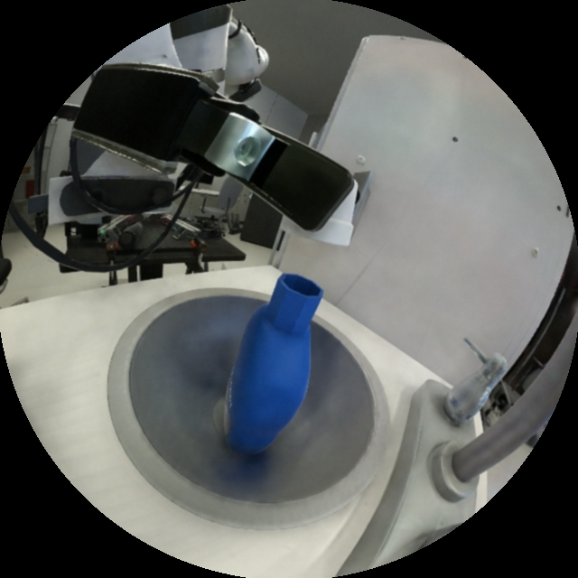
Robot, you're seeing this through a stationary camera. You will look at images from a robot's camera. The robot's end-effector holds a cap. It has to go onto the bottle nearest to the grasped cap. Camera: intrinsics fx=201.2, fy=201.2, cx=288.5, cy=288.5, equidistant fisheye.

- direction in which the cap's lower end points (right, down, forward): [-0.20, 0.90, 0.38]
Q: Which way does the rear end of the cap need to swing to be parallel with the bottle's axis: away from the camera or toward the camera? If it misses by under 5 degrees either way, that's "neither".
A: neither
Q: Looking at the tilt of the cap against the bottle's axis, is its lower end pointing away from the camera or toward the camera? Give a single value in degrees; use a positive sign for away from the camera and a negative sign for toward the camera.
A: -1.3
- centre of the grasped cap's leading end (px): [314, 236]
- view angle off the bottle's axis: 68.2 degrees
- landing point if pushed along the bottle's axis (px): [295, 284]
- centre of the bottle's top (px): [301, 284]
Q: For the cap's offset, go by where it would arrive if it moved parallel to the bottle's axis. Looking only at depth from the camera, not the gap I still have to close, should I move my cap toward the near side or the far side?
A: Toward the far side.
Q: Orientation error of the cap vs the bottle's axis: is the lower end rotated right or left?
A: right
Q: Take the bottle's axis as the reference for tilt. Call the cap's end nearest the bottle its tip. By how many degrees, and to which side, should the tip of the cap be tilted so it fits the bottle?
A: 7.6° to the left
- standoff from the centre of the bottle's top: 20.5 mm
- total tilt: 7.8 degrees
